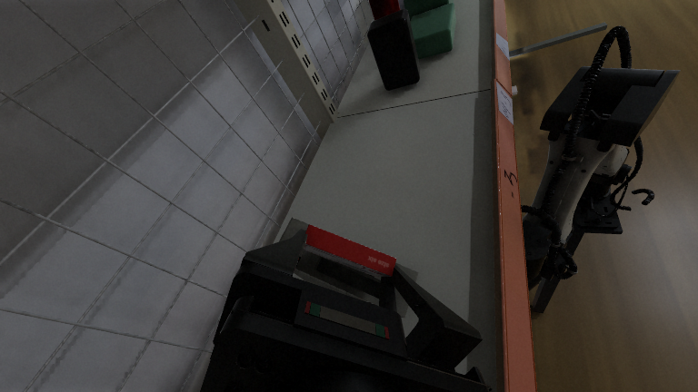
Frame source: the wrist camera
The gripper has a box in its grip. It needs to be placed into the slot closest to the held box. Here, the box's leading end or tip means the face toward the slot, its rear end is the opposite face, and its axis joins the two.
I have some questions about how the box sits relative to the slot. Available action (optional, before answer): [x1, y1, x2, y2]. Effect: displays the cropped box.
[260, 160, 430, 330]
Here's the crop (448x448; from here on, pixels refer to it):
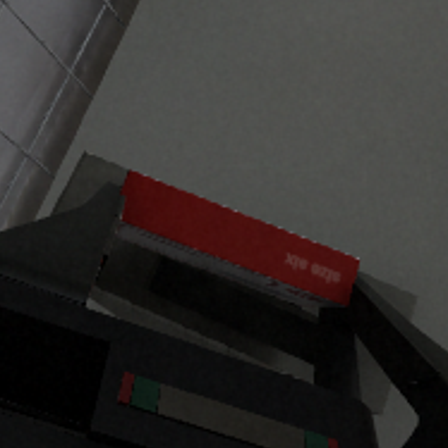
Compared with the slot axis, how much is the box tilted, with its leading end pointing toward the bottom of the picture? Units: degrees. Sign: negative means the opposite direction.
-4
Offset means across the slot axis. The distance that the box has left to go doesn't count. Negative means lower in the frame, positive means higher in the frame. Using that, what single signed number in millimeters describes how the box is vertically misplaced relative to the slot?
+17.7 mm
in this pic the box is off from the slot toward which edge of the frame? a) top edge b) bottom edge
a
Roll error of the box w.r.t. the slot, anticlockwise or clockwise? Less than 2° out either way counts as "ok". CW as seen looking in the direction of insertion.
anticlockwise
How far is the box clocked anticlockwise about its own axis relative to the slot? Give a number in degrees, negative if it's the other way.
4
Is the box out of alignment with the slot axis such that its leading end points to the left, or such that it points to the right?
left
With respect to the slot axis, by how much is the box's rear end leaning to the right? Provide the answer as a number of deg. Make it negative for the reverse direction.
10
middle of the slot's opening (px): (250, 311)
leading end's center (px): (210, 249)
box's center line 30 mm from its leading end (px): (234, 241)
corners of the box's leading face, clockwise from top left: (117, 190), (312, 265), (300, 306), (100, 231)
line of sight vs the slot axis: 6°
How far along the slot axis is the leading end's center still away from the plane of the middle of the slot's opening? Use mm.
Can't tell exactly when looking along the axis: probably 2 to 25 mm. A look from the side would help.
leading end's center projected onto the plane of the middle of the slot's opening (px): (209, 252)
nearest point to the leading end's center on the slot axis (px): (252, 309)
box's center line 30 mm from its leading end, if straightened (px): (214, 233)
